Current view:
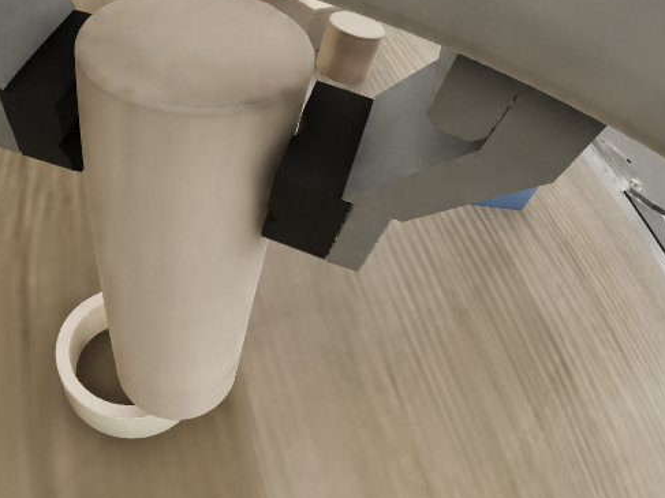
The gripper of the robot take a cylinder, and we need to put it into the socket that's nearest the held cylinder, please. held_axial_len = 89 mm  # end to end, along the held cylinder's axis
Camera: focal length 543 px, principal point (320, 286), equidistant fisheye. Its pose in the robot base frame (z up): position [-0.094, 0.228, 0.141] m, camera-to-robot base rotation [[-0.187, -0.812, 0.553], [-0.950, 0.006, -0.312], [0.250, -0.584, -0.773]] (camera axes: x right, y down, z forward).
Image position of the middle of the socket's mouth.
(130, 348)
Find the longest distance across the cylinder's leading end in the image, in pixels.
118 px
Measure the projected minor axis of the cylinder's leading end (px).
106 px
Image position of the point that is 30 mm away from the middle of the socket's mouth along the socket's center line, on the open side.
(124, 280)
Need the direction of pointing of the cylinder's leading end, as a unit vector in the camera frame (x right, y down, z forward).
[-0.24, 0.56, 0.79]
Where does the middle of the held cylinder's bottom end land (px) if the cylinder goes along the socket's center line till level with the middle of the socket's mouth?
(176, 378)
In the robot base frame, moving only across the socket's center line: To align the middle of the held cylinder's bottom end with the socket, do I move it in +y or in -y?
+y
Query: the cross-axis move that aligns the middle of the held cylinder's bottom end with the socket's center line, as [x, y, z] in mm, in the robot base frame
[9.1, 11.8, 0.0]
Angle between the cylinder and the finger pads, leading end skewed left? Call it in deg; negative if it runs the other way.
-1
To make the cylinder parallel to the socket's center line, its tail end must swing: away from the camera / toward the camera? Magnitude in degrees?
away, 2 degrees
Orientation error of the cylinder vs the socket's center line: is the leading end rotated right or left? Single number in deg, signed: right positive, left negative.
+1
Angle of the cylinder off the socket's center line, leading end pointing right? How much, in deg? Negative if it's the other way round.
+1
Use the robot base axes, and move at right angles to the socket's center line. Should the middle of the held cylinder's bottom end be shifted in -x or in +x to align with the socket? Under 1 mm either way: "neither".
+x
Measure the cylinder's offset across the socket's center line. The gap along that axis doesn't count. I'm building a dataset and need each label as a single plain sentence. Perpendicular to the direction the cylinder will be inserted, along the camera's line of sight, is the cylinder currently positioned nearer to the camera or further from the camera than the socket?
It is positioned nearer to the camera.
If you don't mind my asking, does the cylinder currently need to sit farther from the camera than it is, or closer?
farther
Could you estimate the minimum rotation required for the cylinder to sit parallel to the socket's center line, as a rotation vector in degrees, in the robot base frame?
[1, 2, 0]
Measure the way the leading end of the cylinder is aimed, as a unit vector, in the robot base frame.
[0.03, -0.01, -1.00]
